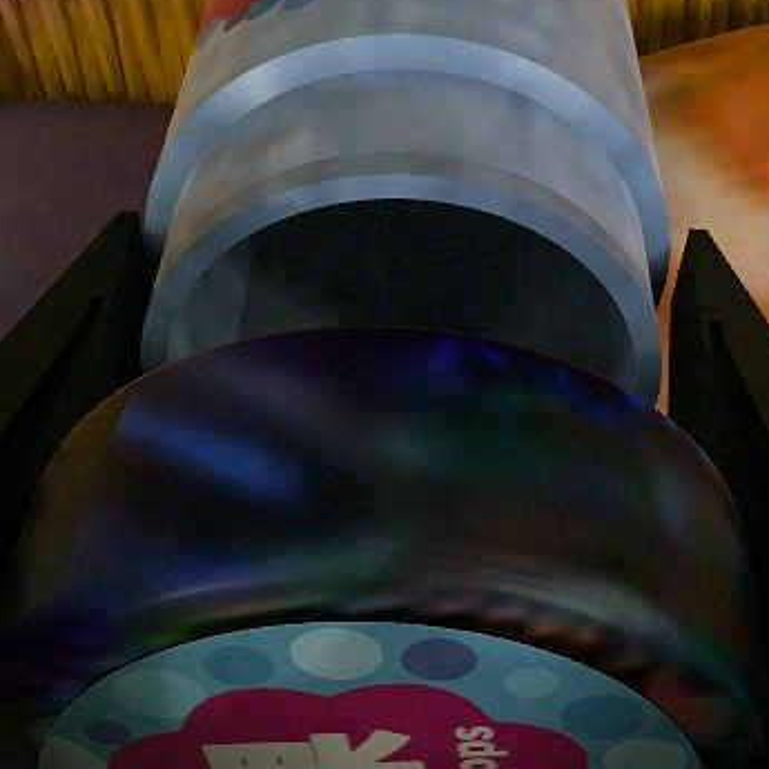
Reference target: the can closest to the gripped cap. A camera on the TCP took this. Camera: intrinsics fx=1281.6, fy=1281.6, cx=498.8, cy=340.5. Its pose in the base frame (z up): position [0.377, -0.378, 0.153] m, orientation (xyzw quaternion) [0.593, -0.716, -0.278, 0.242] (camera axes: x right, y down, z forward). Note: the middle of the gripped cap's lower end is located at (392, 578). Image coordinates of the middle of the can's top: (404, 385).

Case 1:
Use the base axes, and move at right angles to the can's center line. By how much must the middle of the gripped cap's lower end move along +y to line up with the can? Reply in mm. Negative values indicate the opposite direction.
-1.1
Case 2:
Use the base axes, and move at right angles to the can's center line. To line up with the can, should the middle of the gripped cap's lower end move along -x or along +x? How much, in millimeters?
3.5 mm +x
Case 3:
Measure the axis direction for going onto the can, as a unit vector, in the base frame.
[0.00, 0.00, -1.00]
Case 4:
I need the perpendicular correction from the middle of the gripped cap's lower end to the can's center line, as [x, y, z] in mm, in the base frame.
[3.5, -1.1, 0.0]
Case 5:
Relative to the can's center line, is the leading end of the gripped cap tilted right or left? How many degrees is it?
1 deg right
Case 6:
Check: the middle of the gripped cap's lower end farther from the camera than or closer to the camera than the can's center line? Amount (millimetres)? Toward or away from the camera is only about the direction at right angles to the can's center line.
3.7 mm farther
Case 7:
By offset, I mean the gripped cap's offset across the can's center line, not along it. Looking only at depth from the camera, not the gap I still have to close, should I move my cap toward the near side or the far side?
Toward the near side.
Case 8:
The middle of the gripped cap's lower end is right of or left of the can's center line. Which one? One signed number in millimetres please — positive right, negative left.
-0.1
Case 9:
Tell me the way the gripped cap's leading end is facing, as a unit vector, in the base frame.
[0.00, -0.01, -1.00]
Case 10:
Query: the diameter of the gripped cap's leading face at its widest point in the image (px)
714
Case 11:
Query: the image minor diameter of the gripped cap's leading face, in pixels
434
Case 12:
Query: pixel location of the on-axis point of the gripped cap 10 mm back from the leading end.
(383, 705)
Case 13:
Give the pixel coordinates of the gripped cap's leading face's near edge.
(405, 320)
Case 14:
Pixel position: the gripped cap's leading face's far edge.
(383, 755)
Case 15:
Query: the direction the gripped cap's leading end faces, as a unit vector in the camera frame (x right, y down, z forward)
[0.00, -0.68, 0.73]
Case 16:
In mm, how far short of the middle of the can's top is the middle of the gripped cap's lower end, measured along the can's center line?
15.5 mm
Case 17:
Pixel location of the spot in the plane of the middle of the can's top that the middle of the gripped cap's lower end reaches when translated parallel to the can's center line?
(400, 417)
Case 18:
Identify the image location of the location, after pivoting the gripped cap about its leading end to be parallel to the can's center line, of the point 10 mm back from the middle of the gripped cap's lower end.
(385, 705)
